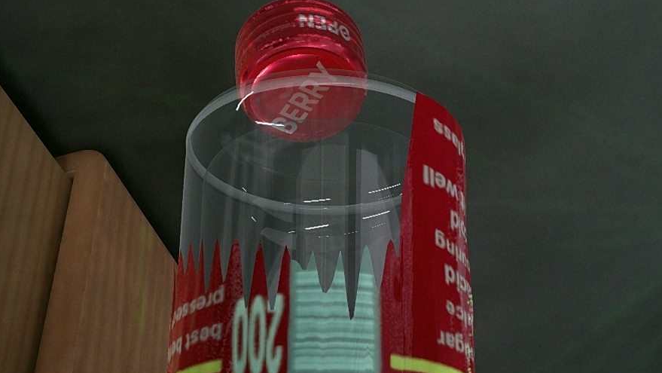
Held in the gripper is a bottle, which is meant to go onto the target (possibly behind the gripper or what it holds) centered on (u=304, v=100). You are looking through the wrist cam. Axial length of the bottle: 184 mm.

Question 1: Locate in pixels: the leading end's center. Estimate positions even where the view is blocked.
[325, 134]
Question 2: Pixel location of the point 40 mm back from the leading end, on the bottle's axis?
[322, 330]
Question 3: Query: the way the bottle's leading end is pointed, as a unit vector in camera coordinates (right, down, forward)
[-0.01, -0.90, 0.44]
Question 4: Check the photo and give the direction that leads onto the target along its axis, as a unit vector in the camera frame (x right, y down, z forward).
[-0.10, -0.71, 0.69]
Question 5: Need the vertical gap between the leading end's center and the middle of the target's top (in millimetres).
11.2 mm
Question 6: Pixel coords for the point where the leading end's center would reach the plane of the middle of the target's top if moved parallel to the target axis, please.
[321, 98]
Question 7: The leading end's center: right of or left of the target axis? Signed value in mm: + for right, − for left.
3.7
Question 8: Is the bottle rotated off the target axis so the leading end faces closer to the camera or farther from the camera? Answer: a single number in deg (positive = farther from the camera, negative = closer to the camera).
-18.0
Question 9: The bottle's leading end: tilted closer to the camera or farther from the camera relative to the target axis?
Closer
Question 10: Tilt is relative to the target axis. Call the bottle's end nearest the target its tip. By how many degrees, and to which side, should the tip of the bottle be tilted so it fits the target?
5.7° to the left
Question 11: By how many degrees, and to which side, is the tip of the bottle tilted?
5.7° to the right
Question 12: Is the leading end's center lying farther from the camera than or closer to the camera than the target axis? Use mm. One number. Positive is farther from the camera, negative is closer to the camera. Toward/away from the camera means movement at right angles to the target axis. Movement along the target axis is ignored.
-0.1
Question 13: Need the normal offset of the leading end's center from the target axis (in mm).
3.7 mm
